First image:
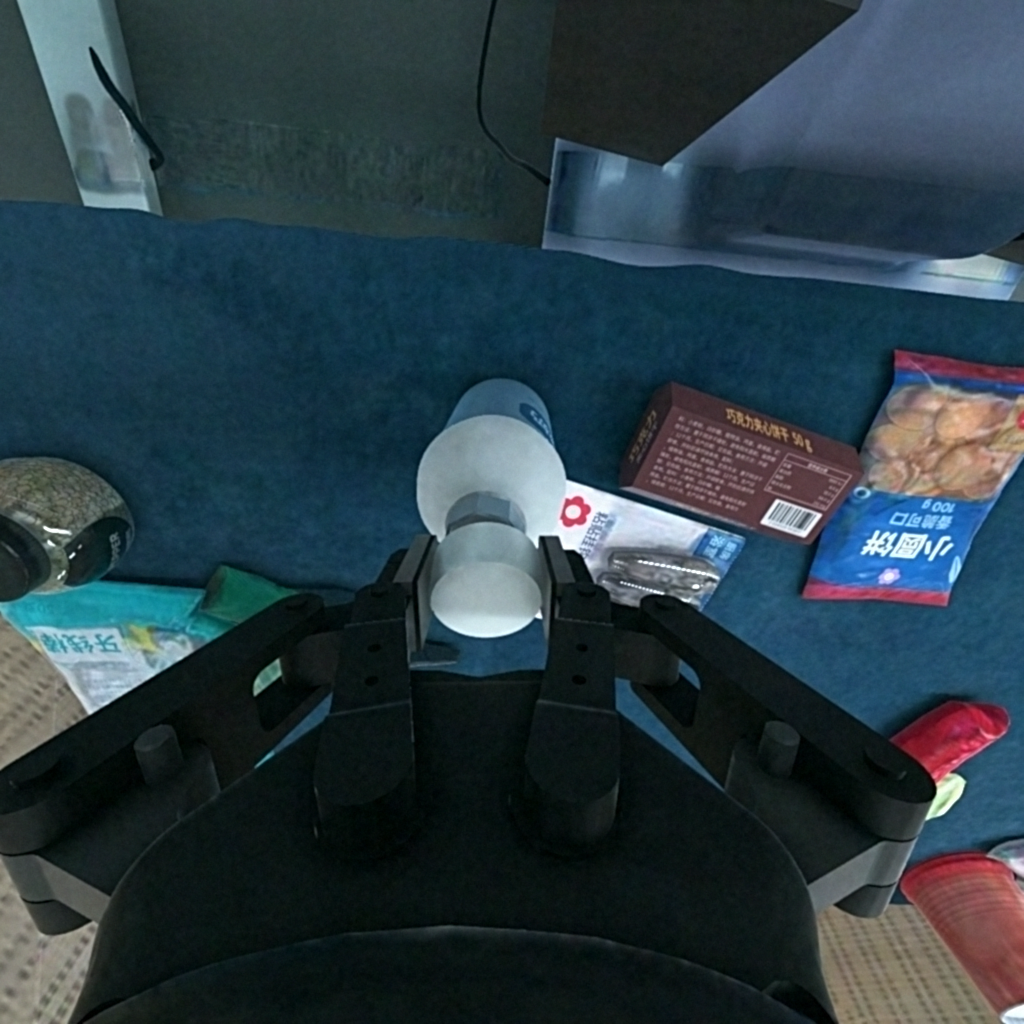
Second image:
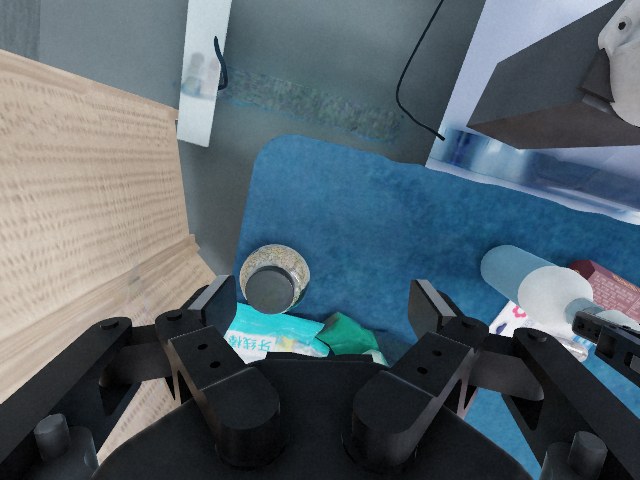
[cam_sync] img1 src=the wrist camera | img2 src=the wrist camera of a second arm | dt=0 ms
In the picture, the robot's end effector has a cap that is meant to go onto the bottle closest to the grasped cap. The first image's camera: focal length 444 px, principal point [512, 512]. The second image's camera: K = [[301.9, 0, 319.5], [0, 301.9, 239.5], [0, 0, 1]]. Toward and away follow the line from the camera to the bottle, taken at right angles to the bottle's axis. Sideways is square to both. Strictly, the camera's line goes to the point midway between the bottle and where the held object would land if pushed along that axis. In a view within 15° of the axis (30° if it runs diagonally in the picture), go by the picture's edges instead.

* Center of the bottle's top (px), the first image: [482, 547]
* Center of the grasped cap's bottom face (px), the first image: [487, 563]
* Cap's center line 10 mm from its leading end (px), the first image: [486, 585]
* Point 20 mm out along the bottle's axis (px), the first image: [477, 581]
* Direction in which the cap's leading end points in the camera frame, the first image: [-0.04, -0.60, 0.80]
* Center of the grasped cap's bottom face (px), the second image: [604, 325]
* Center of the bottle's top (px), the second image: [591, 319]
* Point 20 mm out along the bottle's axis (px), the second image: [610, 331]
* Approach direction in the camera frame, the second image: [0.02, -0.27, 0.96]
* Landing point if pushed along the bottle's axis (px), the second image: [594, 319]
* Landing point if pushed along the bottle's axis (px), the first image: [489, 547]

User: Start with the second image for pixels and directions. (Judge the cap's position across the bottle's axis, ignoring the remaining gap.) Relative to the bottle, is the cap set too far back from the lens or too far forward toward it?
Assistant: Too far back from the lens, 2.2 mm.

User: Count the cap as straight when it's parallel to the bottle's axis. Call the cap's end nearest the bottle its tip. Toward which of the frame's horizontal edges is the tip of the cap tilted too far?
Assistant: Toward the top edge

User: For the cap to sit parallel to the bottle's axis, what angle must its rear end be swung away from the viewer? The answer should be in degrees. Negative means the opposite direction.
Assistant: -6

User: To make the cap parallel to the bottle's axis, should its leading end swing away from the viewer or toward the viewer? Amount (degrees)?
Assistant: 6° away

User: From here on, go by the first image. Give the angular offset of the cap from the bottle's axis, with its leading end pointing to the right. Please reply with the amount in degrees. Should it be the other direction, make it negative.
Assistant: -5

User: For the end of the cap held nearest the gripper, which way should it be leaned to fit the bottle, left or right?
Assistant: left
